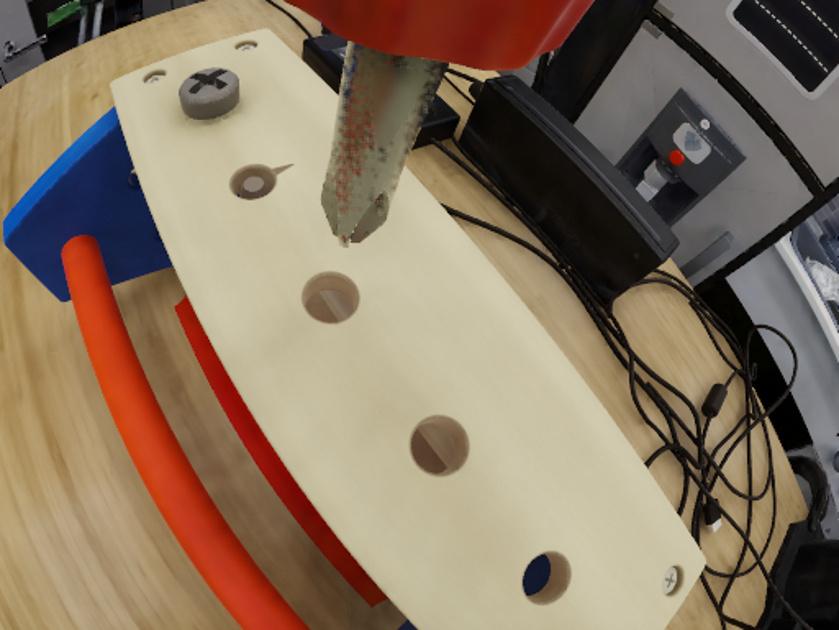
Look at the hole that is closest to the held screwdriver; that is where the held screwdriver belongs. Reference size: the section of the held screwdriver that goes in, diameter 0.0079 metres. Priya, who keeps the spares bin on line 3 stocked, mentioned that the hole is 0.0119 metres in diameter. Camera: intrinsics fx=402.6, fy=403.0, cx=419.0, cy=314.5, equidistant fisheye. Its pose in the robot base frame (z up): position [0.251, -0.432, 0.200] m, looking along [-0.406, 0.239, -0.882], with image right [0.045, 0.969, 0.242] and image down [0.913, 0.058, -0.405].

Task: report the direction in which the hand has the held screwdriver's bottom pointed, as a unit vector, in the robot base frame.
[-0.16, -0.02, -0.99]

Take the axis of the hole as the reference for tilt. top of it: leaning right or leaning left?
right

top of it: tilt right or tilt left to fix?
left

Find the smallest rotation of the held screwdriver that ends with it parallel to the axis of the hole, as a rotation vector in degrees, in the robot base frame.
[1, -9, 0]

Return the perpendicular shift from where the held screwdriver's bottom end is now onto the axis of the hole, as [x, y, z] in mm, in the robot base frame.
[3.1, -1.9, 0.0]

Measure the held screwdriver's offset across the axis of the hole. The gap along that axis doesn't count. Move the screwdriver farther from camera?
No

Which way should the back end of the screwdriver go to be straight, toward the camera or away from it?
Away from the camera, by 9°.

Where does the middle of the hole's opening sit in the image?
(330, 296)

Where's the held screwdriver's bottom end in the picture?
(347, 236)

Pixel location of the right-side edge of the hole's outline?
(357, 299)

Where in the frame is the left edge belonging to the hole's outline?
(304, 293)

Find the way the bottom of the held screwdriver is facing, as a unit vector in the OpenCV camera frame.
[-0.27, 0.25, 0.93]

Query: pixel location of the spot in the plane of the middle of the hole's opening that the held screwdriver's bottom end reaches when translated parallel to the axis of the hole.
(339, 284)
